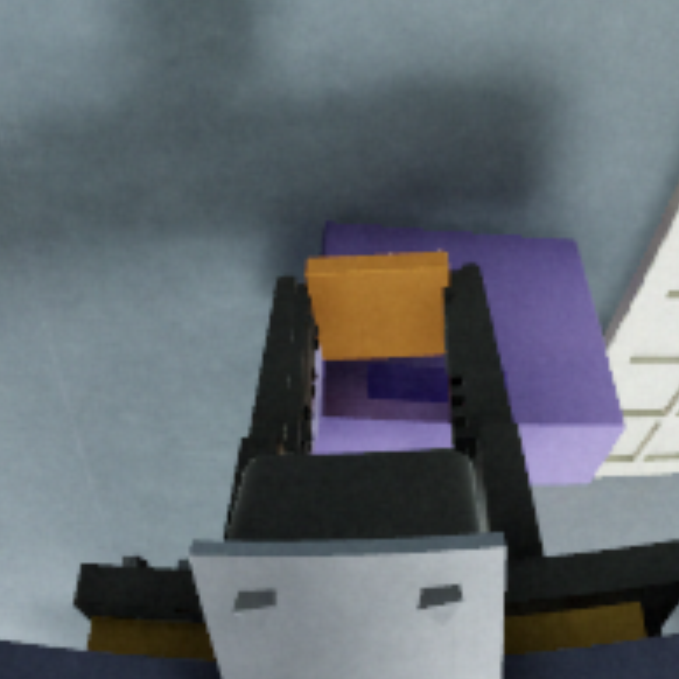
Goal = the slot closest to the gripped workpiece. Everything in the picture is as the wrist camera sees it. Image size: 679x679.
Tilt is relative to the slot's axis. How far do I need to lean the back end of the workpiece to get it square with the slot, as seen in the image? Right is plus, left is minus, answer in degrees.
12°

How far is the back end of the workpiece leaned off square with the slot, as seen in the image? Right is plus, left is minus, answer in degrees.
-12°

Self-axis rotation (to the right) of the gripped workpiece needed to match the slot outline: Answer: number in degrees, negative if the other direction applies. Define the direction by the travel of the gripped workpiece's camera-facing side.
2

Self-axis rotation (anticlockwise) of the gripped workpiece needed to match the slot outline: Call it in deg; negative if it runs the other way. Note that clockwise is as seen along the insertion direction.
2
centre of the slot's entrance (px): (439, 384)
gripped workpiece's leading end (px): (386, 349)
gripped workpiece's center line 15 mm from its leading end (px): (380, 302)
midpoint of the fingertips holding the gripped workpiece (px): (380, 301)
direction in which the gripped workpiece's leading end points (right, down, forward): [0.10, 0.78, 0.61]
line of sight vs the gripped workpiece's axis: 38°
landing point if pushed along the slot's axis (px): (380, 374)
